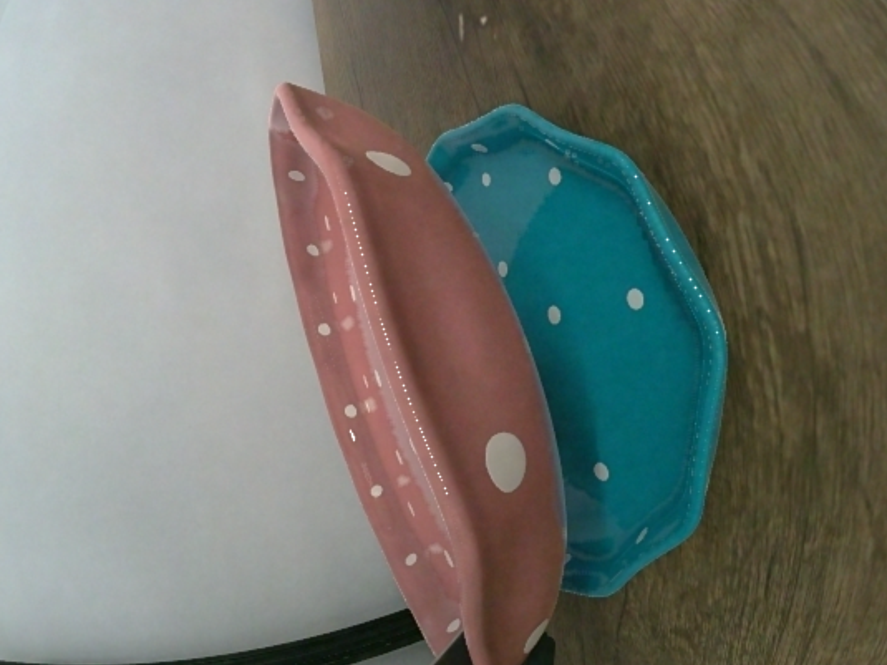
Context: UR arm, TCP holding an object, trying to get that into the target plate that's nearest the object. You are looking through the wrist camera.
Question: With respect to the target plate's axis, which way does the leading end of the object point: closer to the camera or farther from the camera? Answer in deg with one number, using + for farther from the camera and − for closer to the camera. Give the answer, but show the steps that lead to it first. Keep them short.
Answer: If it were straight, the object would be seen about 67° from end-on
It's seen about 76° from end-on
Its back end leans 76 - 67 = 9° farther from the camera, so its leading end points closer to the camera
=> -9

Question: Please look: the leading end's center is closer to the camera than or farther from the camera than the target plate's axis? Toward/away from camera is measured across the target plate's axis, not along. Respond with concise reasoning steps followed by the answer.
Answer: Leading end at (410, 384), target plate at (489, 366)
Gap along the axis ≈ 39.2 mm
Pushed straight in, it lands at (503, 363)
Its miss has a component of 14.2 px closer to the camera
Scale that way ≈ 1.42 px/mm
Offset = 14.2 / 1.42 = 10.0 mm
=> closer

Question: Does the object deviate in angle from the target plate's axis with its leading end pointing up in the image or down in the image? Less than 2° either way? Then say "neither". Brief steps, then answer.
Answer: Leading end at (410, 384)
20 mm back along its center line: (354, 403)
If it were straight, that would be at (354, 396)
The difference has a component of 6.8 px down in the image
At about 3.02 px/mm, that's 6.8 / 3.02 = 2.3 mm
Its back end leans asin(2.3 / 20) = 7° that way, so its leading end points up in the image
=> up

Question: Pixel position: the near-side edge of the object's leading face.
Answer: (541, 362)

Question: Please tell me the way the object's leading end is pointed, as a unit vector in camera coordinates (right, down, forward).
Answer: [0.93, -0.26, 0.27]

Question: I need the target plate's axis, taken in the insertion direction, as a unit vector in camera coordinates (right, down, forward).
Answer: [0.92, -0.11, 0.38]

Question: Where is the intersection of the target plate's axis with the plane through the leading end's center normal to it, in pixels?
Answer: (399, 387)
